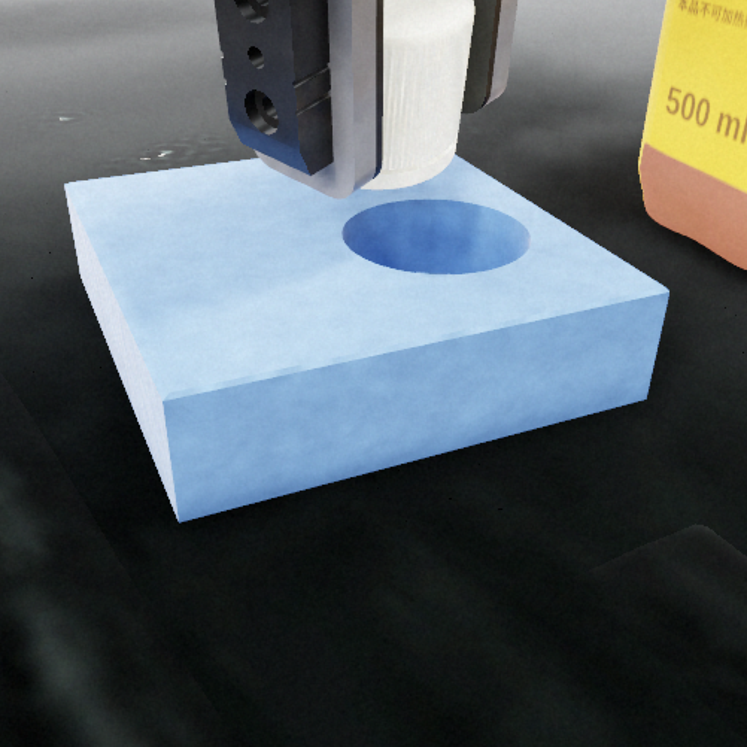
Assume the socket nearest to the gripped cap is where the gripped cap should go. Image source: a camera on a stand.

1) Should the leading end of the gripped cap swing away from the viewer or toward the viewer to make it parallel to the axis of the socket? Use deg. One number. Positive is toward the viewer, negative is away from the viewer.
+15

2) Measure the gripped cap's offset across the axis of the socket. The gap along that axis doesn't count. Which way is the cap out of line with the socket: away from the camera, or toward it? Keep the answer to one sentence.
It is out of line away from the camera.

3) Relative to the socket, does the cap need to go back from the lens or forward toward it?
Forward toward the lens, 8.7 mm.

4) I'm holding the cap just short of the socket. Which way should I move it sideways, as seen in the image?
Right.

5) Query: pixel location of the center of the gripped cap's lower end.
(371, 139)

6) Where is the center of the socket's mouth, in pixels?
(436, 233)

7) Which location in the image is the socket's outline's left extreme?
(342, 230)

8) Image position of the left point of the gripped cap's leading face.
(286, 133)

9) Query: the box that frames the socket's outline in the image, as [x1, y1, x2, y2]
[342, 199, 531, 274]

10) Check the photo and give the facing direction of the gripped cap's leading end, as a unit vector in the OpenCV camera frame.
[-0.05, 0.66, 0.75]

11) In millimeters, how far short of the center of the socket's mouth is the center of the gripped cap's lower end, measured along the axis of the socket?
13.1 mm

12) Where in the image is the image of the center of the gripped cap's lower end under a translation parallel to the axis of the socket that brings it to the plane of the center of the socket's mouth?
(370, 212)
